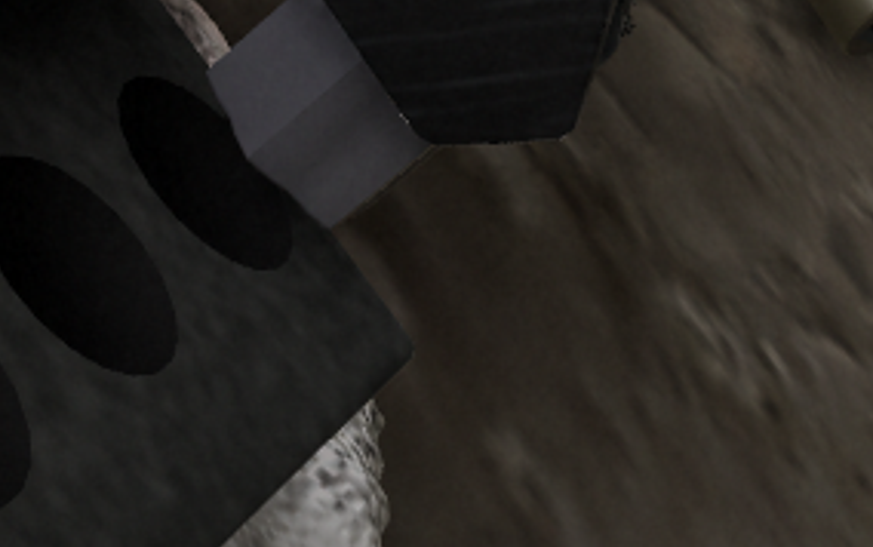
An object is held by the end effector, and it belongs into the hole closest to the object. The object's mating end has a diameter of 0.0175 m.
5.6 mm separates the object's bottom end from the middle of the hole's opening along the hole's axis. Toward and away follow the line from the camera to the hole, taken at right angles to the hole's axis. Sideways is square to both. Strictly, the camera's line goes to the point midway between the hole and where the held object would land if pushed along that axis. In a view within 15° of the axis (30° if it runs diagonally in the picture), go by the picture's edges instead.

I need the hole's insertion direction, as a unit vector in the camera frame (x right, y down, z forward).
[-0.69, 0.55, 0.46]
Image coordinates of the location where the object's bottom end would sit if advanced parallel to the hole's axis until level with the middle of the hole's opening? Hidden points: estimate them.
(232, 187)
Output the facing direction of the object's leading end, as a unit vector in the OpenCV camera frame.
[-0.71, 0.58, 0.39]
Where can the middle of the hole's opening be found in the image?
(206, 173)
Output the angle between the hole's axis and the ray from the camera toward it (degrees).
64
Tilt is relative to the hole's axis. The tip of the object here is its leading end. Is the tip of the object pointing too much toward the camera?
Yes
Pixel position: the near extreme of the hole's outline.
(163, 207)
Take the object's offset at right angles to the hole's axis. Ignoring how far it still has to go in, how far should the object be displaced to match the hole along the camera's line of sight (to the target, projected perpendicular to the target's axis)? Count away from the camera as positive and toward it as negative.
-1.9 mm
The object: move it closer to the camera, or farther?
Closer
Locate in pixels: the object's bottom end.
(282, 145)
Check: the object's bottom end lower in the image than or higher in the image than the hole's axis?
lower
